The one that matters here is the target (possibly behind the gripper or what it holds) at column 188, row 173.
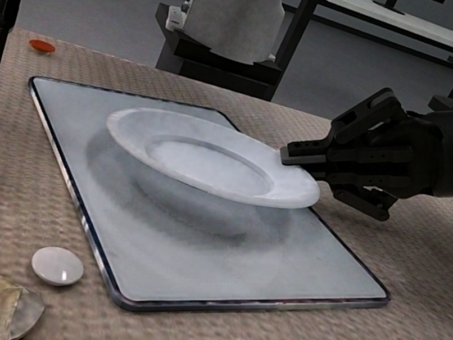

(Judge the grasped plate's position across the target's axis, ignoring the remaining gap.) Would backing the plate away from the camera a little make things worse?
No
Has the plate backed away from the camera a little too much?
No
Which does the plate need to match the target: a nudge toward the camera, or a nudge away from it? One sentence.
It needs a nudge away from the camera.
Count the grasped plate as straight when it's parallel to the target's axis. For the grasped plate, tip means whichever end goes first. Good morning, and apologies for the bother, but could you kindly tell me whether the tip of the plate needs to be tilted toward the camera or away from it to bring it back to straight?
Away
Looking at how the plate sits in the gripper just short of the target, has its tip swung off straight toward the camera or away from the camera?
Its tip has swung 6° toward the camera.
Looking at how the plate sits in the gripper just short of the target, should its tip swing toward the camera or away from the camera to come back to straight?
Its tip should swing 6° away from the camera.
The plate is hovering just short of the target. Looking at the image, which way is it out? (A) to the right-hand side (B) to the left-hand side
A
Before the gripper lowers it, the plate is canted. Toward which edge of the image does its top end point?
Left
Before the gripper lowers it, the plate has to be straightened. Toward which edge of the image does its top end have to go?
Right
